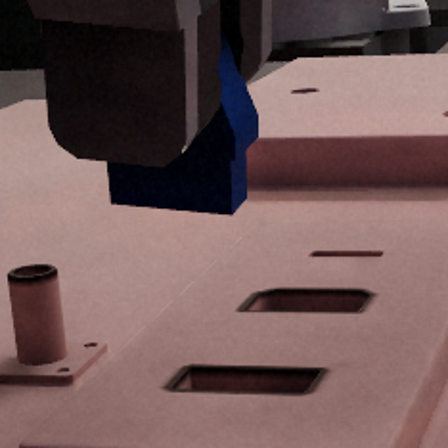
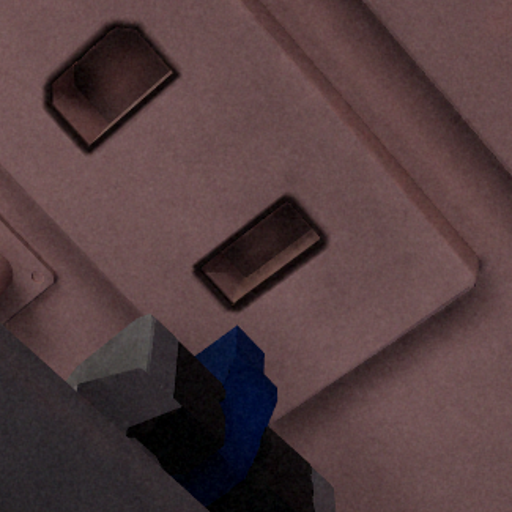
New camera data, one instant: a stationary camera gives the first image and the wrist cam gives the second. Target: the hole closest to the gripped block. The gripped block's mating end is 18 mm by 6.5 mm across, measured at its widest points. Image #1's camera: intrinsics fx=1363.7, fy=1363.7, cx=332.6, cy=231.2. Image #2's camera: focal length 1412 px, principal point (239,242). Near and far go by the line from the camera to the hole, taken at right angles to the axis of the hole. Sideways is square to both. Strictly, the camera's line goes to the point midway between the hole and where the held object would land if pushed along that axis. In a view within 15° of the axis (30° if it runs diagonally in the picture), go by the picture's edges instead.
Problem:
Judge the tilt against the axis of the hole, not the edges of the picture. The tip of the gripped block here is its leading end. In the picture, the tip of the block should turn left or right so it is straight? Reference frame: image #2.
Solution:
right
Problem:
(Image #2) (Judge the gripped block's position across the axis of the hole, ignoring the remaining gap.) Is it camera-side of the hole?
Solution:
No.
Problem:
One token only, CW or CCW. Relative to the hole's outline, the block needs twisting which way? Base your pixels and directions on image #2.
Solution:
CCW
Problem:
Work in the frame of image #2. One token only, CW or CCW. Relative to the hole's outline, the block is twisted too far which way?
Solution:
CW
